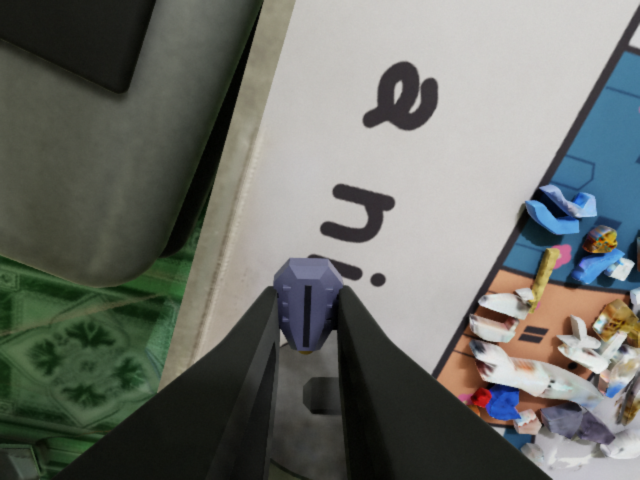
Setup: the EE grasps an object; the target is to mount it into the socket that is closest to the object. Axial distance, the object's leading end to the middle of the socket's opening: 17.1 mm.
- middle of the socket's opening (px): (339, 395)
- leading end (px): (305, 348)
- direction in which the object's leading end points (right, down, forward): [-0.04, 0.89, 0.45]
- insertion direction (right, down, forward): [-0.05, 0.91, 0.40]
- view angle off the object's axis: 49°
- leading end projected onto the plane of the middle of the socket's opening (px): (303, 394)
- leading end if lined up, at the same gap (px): (343, 349)
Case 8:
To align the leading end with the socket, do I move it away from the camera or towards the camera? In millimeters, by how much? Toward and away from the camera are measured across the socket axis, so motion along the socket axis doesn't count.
0.9 mm away
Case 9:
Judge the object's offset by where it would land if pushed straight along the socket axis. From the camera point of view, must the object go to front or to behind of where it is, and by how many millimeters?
To behind, 0.9 mm
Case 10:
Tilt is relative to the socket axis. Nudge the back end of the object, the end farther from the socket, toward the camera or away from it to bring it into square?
Away from it
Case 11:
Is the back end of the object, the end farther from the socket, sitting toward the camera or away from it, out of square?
Toward the camera
